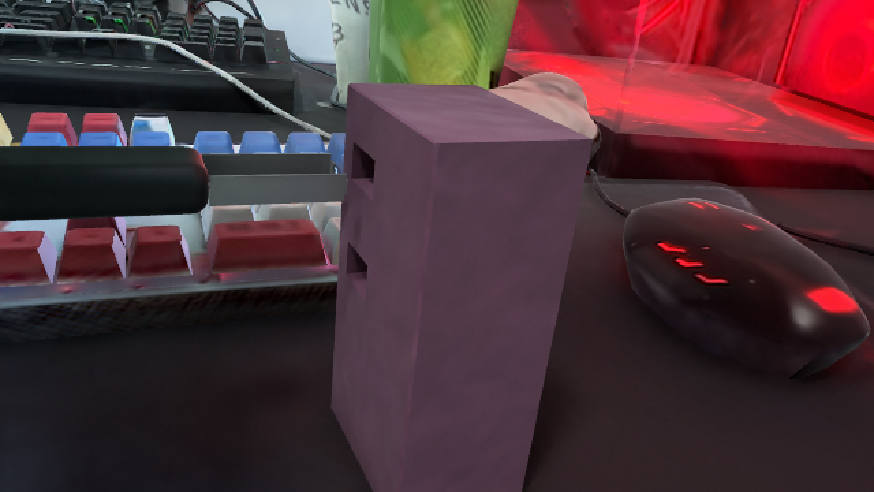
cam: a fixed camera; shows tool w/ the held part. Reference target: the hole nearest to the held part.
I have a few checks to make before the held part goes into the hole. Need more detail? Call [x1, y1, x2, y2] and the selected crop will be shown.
[160, 30, 410, 280]
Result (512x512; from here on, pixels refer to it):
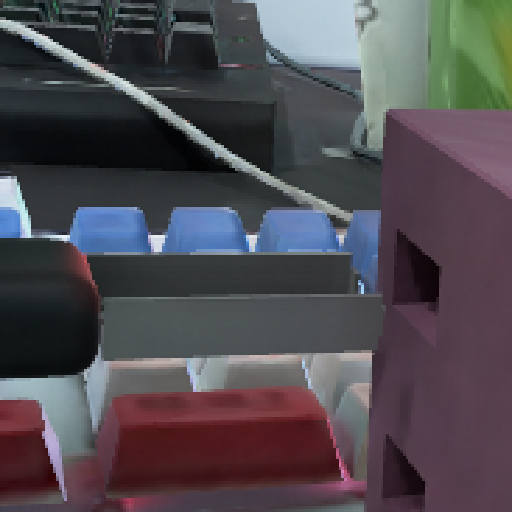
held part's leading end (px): (368, 300)
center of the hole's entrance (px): (415, 286)
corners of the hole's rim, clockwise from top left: (396, 228), (441, 266), (435, 348), (392, 305)
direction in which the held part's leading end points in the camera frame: [0.89, -0.06, 0.45]
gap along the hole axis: 4.3 mm
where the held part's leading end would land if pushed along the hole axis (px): (408, 298)
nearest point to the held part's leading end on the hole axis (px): (374, 288)

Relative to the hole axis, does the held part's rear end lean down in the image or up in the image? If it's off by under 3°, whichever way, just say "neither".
neither

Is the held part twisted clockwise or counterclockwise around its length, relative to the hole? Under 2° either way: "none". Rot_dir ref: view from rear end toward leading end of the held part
clockwise

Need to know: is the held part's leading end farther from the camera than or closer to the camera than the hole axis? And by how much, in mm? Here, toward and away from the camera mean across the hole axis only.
2.2 mm farther

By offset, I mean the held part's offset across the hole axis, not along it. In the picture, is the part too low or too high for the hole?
It's too low in the picture.
